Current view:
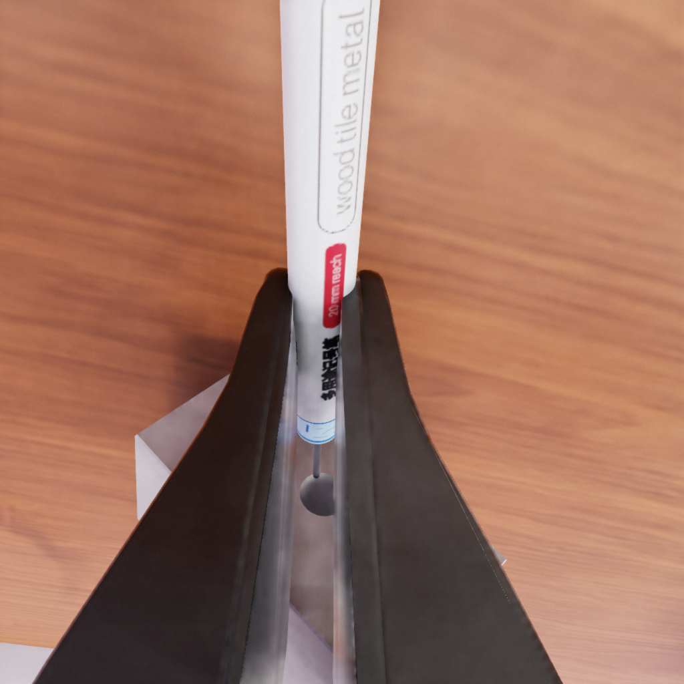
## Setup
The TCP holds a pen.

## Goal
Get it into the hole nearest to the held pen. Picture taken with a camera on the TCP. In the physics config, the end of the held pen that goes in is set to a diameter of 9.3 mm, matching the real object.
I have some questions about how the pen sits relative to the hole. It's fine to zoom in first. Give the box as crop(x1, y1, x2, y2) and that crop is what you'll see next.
crop(210, 410, 390, 590)
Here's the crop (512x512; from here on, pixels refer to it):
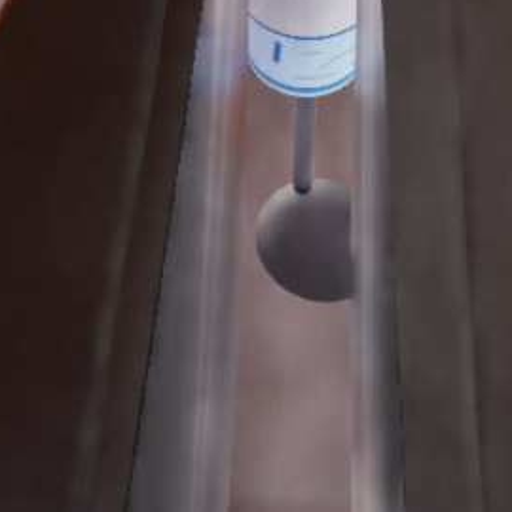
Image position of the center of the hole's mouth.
(321, 239)
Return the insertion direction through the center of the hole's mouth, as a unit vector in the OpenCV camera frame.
[-0.20, 0.61, 0.77]
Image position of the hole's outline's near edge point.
(299, 296)
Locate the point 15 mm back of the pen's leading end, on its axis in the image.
(305, 100)
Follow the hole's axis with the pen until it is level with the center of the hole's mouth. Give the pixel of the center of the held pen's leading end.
(296, 205)
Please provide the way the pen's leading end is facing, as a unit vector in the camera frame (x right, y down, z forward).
[-0.04, 0.61, 0.79]
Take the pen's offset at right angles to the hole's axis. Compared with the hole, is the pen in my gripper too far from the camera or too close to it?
It's too far from the camera.
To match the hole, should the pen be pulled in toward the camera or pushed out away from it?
Pulled in
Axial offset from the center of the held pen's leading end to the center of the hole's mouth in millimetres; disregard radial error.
3 mm
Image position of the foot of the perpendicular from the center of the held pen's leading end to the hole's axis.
(327, 224)
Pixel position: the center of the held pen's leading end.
(302, 190)
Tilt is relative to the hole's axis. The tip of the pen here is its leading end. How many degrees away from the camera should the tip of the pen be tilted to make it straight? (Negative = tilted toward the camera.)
-4°
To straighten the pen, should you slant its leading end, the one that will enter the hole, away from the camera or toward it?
toward
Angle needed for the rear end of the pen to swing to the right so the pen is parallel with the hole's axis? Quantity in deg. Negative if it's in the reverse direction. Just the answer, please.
9
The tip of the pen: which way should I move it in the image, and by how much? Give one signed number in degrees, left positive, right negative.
9°
